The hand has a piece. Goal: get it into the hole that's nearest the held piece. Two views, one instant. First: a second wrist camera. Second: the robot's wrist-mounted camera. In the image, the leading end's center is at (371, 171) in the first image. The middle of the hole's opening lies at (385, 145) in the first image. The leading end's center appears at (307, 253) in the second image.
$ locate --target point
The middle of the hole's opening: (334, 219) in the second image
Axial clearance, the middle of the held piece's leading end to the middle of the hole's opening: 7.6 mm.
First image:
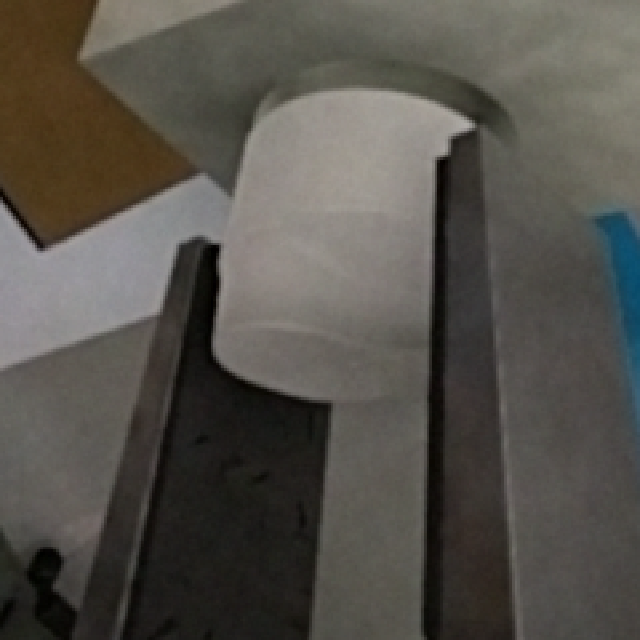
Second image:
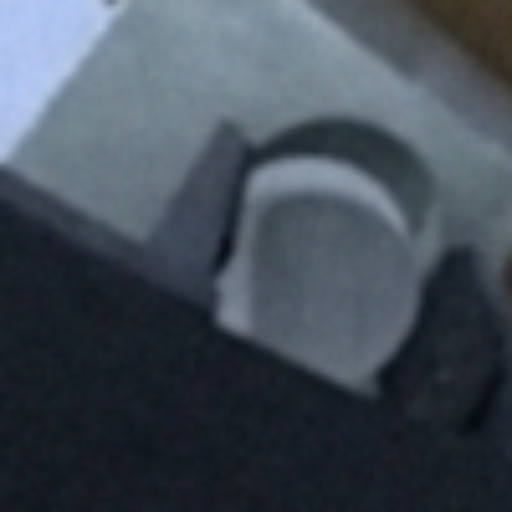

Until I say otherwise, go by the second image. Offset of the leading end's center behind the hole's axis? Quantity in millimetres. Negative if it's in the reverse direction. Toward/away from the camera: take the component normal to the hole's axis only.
2.9
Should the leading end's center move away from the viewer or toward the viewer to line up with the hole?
toward
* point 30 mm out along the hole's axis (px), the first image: (366, 369)
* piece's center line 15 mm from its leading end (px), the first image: (361, 282)
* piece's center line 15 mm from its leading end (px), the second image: (306, 290)
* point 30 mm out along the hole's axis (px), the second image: (339, 290)
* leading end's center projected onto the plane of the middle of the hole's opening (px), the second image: (307, 237)
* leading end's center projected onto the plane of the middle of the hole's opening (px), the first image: (376, 121)
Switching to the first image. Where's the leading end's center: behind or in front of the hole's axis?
in front
